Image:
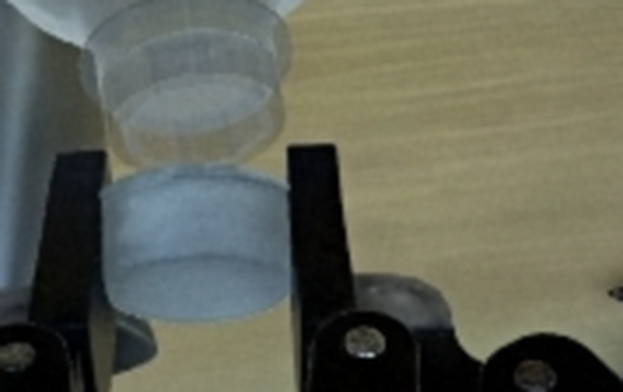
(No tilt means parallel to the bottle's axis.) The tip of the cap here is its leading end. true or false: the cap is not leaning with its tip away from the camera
true

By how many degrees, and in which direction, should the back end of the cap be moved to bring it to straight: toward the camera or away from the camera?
6.3°, toward the camera

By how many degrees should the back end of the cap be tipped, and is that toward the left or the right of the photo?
6.4°, toward the right.

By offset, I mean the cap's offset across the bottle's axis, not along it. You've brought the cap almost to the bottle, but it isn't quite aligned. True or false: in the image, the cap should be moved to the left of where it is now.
False

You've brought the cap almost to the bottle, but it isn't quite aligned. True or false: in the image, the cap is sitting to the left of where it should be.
True

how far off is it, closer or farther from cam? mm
farther, 2 mm

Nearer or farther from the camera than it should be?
farther

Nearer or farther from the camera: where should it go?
nearer
